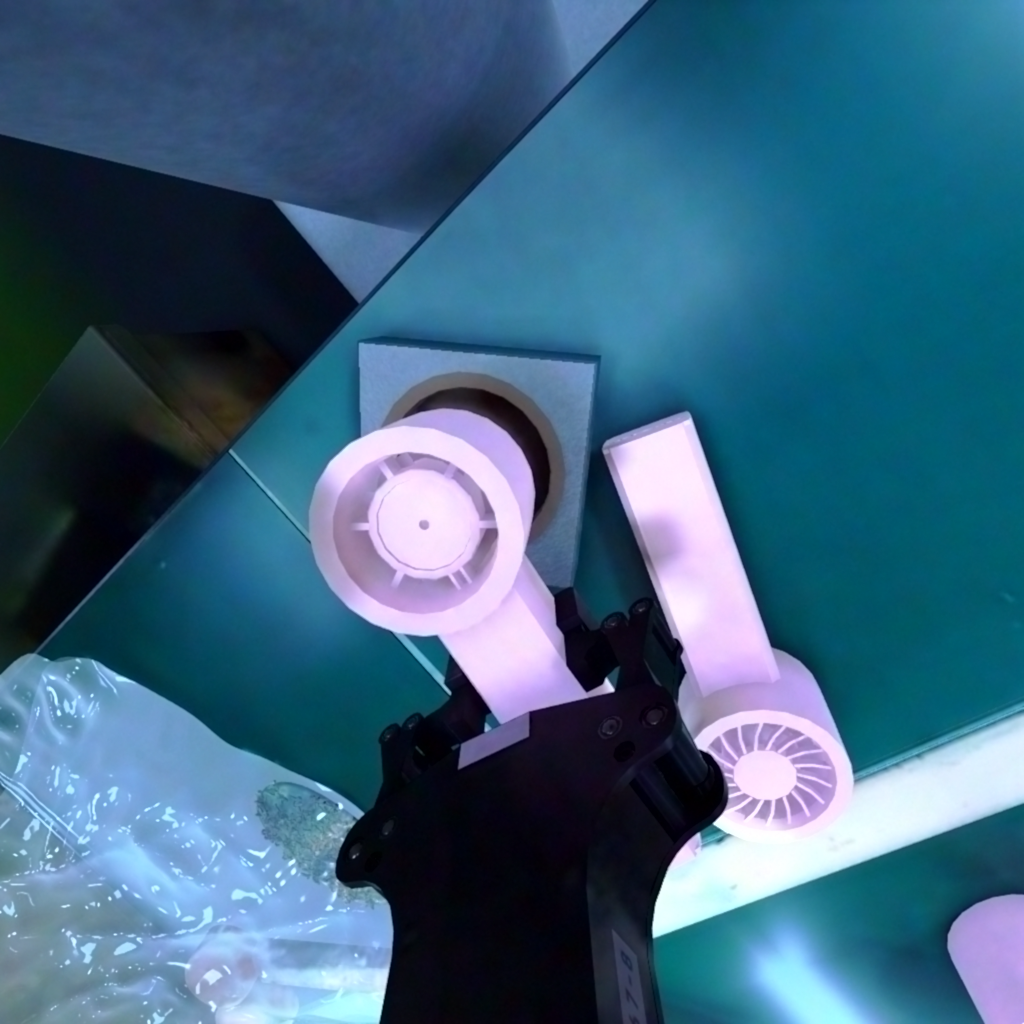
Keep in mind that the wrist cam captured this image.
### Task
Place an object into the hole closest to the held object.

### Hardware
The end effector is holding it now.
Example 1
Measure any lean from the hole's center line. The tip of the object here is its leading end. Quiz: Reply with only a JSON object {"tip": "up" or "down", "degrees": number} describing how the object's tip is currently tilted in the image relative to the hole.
{"tip": "down", "degrees": 4.3}
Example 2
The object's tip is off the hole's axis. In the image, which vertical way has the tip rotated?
Down
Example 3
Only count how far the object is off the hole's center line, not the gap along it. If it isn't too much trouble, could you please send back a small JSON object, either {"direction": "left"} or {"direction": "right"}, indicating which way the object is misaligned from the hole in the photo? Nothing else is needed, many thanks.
{"direction": "right"}
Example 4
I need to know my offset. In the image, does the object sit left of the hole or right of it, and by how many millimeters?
Right of it, 1 mm
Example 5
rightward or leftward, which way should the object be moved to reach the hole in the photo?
leftward
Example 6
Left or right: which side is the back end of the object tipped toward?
Right
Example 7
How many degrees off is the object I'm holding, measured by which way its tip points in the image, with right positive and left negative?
-5.2°
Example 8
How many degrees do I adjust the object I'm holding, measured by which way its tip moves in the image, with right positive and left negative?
5.2°
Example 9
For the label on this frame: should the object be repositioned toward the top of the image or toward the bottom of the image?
Top
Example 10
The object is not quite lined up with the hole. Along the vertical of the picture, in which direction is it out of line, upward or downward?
Downward
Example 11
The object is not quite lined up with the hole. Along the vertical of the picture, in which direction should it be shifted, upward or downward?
Upward
